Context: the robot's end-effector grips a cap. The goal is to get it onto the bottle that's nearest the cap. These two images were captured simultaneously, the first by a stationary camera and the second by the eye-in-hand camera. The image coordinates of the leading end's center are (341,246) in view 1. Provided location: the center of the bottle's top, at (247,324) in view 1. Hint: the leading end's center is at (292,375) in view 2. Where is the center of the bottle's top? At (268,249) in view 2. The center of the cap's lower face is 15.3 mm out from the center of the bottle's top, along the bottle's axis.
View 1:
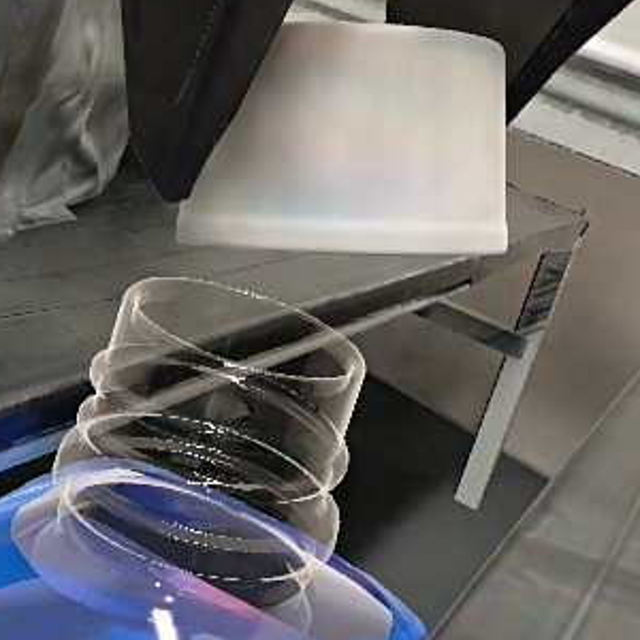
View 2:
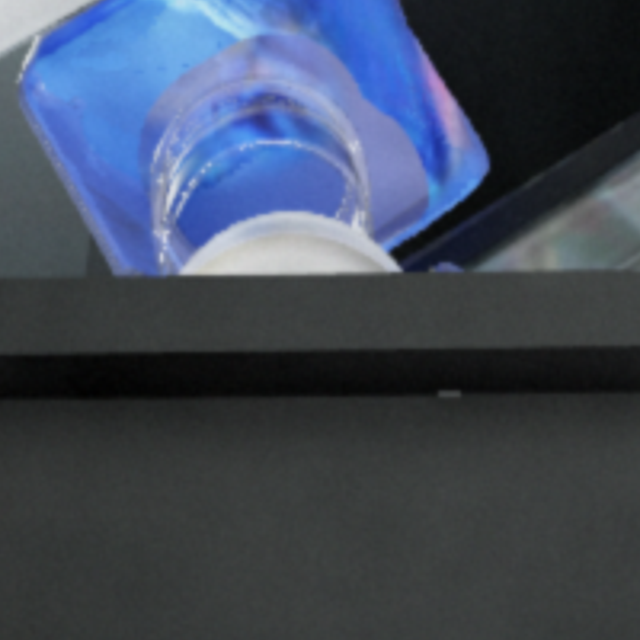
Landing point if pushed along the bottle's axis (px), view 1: (302,359)
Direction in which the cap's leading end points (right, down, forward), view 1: [-0.04, 1.00, -0.03]

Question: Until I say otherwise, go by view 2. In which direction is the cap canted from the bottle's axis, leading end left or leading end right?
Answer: Right

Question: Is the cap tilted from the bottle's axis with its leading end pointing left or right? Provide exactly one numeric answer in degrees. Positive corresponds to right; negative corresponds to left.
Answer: 2
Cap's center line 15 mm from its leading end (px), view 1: (345,125)

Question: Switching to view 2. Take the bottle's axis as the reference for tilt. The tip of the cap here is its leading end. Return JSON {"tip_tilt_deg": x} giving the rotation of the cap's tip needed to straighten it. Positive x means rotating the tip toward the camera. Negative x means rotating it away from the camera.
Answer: {"tip_tilt_deg": 19}

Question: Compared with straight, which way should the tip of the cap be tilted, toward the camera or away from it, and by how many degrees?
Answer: Toward the camera, 19°

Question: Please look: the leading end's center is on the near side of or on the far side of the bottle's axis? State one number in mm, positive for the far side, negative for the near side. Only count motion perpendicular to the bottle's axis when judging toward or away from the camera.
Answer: 10.4

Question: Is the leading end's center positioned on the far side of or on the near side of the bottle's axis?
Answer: Far side
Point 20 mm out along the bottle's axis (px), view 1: (295,181)
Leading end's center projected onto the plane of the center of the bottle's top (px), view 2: (279,318)
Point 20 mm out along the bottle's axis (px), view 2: (283,316)

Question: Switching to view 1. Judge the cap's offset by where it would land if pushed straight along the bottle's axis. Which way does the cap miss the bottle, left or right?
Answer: right

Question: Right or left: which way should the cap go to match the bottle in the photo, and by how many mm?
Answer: Left, 8.1 mm
